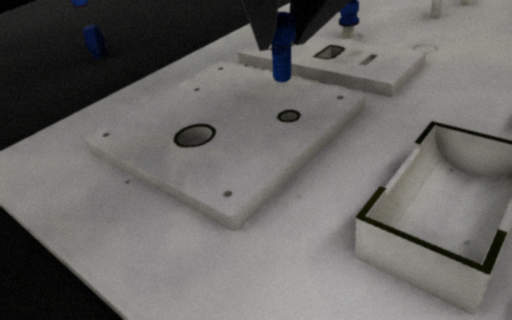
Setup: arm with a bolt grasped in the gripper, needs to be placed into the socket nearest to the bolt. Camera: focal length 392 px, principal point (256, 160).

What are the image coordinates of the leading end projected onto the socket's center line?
(284, 68)
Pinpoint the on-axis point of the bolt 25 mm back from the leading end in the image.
(280, 27)
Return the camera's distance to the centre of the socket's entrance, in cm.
20.5 cm
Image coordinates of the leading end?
(282, 76)
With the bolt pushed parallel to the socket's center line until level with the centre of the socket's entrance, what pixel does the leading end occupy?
(286, 125)
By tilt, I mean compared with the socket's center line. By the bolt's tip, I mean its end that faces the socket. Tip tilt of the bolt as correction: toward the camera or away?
As correction, the tip should be tilted 12° toward the camera.
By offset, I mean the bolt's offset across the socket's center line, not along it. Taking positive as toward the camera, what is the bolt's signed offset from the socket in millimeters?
+9.2 mm
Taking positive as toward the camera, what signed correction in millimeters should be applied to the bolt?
-9.2 mm
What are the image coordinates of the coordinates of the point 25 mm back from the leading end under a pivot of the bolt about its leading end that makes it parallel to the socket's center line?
(277, 22)
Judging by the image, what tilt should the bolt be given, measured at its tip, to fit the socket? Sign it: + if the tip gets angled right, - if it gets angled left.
2°
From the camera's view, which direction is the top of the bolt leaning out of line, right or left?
Right
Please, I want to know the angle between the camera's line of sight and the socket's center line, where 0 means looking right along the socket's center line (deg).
59°
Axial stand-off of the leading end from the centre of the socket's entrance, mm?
26.5 mm
